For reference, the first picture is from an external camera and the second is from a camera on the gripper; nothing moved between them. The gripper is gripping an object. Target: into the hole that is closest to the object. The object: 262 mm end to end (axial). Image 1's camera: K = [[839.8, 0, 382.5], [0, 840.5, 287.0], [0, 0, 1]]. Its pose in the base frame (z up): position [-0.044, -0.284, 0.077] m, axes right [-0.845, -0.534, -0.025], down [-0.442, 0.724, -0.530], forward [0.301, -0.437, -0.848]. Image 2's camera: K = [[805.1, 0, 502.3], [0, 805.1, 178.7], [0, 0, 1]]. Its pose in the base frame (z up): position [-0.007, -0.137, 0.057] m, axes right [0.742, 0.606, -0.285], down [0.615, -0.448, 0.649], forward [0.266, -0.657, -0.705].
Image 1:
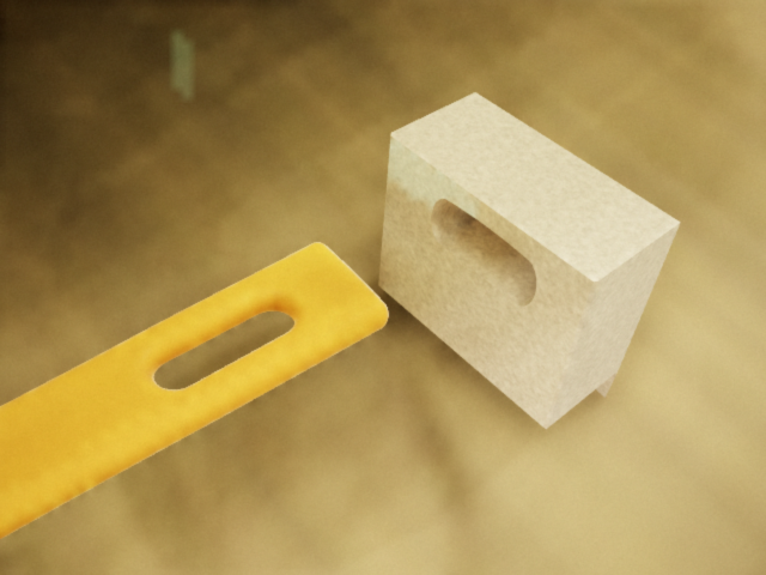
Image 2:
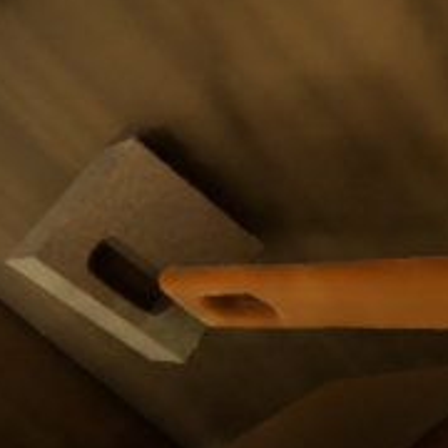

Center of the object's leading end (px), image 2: (188, 298)
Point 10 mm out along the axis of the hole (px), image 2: (148, 276)
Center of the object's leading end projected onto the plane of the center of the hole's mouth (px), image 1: (457, 220)
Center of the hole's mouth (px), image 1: (481, 250)
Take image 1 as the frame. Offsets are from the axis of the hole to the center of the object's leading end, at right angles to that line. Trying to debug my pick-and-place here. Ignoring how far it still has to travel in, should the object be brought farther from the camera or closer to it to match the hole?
Closer
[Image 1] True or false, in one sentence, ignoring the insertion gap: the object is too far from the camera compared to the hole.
True, it is too far from the camera.
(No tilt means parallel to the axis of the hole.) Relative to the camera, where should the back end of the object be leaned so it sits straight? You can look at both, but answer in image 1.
Toward the camera
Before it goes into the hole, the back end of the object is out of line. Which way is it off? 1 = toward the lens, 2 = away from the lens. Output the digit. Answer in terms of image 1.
2
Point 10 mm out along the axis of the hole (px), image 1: (445, 272)
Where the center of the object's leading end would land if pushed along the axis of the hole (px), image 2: (147, 299)
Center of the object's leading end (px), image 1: (356, 278)
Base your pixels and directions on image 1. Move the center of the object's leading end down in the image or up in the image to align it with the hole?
Down
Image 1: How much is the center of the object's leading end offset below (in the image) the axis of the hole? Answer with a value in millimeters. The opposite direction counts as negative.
-7.7
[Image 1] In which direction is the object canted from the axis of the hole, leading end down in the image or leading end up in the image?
Down
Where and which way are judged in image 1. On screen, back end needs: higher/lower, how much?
Lower, 2°
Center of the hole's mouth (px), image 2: (133, 277)
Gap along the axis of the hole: 26.4 mm
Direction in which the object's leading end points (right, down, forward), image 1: [0.79, -0.42, 0.45]
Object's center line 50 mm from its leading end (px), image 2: (298, 299)
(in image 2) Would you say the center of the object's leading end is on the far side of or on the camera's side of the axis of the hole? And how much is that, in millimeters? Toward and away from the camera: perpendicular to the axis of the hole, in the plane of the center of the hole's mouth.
Far side, 4.1 mm
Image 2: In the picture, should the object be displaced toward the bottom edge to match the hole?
No
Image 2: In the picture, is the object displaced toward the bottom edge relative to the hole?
Yes
